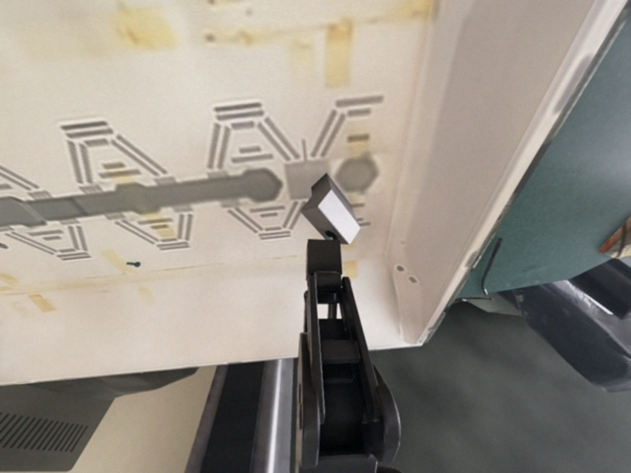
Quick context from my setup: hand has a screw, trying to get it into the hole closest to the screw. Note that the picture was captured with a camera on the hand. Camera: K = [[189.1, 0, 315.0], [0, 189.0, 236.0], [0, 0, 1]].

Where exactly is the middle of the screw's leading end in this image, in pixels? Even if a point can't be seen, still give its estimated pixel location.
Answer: [329, 237]

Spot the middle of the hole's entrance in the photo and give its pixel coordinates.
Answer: [331, 235]

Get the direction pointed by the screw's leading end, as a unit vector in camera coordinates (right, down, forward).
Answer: [0.09, -0.93, 0.37]

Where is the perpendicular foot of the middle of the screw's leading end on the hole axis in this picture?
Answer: [329, 238]

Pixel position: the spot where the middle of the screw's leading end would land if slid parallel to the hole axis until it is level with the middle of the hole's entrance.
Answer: [331, 235]

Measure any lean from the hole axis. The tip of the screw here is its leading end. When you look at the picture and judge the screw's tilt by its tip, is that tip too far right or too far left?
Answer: The tip is too far left.

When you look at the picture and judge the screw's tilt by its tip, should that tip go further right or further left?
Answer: The tip should go further right.
